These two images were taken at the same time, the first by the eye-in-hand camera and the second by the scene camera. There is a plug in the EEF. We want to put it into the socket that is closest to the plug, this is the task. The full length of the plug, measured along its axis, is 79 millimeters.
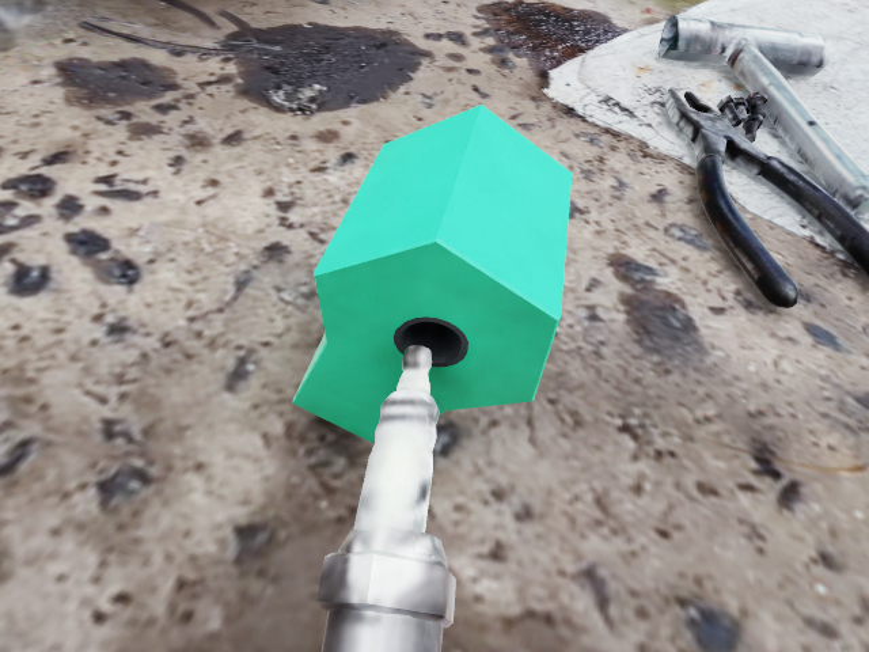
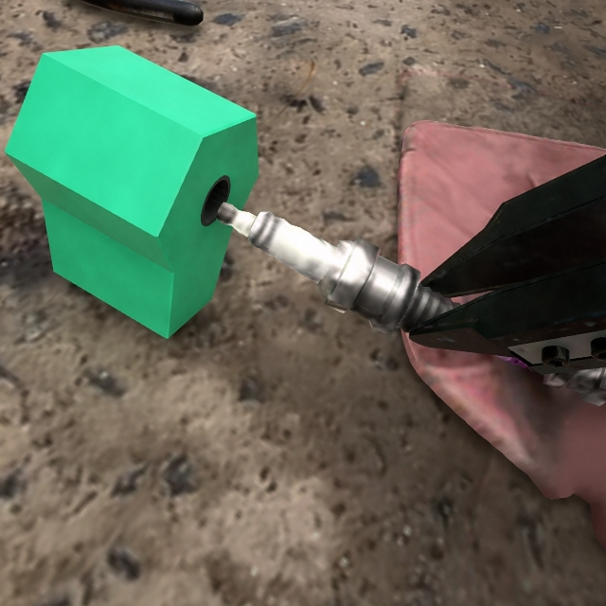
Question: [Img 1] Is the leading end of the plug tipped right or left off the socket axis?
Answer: Left
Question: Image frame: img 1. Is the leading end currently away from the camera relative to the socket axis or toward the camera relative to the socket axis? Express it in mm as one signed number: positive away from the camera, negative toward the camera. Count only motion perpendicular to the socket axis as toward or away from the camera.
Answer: 0.4
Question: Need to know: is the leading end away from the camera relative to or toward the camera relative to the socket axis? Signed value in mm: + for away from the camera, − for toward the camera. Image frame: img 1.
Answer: 0.4
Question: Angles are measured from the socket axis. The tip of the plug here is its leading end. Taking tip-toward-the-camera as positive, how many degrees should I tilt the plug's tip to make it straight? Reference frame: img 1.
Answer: -7 degrees
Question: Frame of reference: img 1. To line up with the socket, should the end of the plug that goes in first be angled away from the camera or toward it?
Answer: away
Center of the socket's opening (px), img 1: (430, 343)
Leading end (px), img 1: (418, 352)
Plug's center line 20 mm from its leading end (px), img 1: (403, 448)
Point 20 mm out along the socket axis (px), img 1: (405, 428)
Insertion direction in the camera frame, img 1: [0.21, -0.73, 0.65]
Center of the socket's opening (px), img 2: (216, 201)
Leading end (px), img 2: (220, 210)
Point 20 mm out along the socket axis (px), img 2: (275, 233)
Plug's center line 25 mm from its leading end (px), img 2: (298, 249)
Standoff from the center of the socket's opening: 2.7 mm
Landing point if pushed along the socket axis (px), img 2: (212, 206)
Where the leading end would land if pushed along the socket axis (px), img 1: (421, 341)
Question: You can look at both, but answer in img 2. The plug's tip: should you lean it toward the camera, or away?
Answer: away
